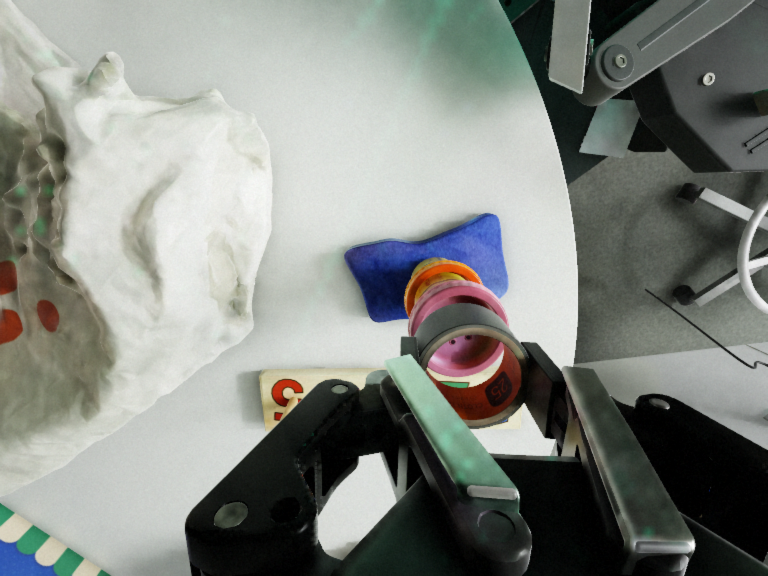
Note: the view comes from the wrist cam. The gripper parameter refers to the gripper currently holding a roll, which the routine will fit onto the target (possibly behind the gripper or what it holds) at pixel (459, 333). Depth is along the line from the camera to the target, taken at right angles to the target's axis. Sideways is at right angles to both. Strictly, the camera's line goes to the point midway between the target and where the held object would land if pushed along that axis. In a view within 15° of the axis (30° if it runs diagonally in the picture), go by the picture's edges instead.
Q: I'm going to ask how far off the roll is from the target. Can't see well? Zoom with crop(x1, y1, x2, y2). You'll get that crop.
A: crop(370, 220, 580, 430)
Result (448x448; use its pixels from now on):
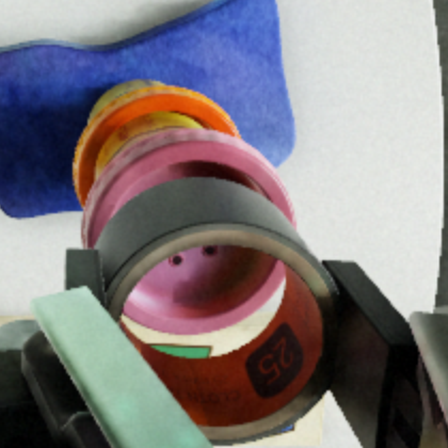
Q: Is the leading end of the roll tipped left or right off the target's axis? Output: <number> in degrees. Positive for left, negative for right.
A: -1
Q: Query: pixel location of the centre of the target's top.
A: [191, 242]
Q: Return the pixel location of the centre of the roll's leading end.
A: [196, 278]
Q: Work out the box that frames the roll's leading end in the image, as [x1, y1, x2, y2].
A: [89, 176, 305, 374]
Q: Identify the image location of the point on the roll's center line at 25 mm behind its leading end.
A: [219, 336]
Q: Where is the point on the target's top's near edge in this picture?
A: [150, 150]
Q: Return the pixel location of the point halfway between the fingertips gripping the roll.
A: [202, 292]
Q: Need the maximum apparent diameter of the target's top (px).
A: 212 px
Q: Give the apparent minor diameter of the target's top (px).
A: 192 px
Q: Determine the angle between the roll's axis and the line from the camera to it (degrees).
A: 26°
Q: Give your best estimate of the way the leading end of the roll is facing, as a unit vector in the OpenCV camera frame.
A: [0.03, -0.26, 0.96]
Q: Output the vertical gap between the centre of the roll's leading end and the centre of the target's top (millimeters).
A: 17.4 mm
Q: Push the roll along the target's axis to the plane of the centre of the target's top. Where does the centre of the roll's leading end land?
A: [182, 247]
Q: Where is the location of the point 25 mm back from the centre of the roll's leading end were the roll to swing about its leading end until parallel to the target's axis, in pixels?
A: [222, 336]
